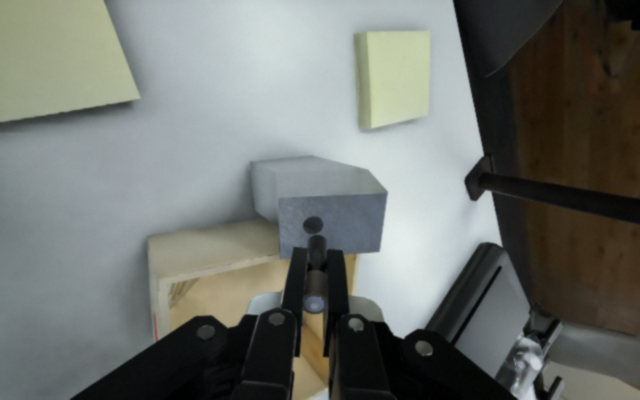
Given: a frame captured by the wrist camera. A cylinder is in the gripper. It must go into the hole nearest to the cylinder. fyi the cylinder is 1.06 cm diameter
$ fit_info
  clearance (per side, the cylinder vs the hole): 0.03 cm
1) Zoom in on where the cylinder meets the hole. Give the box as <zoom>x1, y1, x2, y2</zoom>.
<zoom>270, 190, 380, 300</zoom>
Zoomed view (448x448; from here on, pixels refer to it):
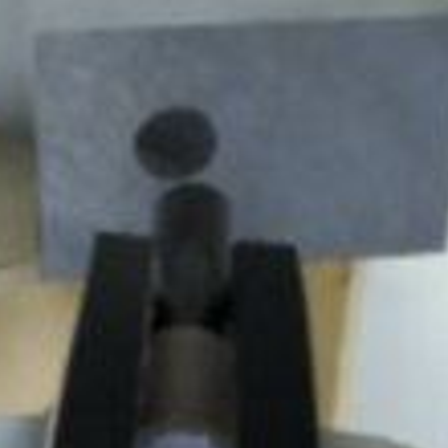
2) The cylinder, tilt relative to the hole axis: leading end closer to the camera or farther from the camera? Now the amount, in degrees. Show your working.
Leading end at [192, 218]
30 mm back along its center line: [185, 371]
If it were straight, that would be at [235, 380]
The difference has a component of 19.1 px closer to the camera
At about 7.47 px/mm, that's 19.1 / 7.47 = 2.6 mm
Its rear end leans asin(2.6 / 30) = 5° that way, so its leading end points farther from the camera
So: Farther, 5°
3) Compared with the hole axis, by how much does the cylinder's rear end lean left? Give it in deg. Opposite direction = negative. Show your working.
Leading end at [192, 218]
30 mm back along its center line: [185, 371]
If it were straight, that would be at [235, 380]
The difference has a component of 45.9 px left
At about 9.73 px/mm, that's 45.9 / 9.73 = 4.7 mm
Its rear end leans asin(4.7 / 30) = 9° that way, so its leading end points right
So: 9
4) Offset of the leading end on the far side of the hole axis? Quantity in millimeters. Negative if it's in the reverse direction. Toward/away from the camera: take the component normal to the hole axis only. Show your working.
Leading end at [192, 218], hole at [175, 144]
Gap along the axis ≈ 12.8 mm
Pushed straight in, it lands at [178, 165]
Its miss has a component of 20.4 px farther from the camera
Scale that way ≈ 6.35 px/mm
Offset = 20.4 / 6.35 = 3.2 mm
So: 3.2
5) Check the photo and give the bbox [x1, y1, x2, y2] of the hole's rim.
[134, 107, 217, 180]
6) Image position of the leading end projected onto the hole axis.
[190, 196]
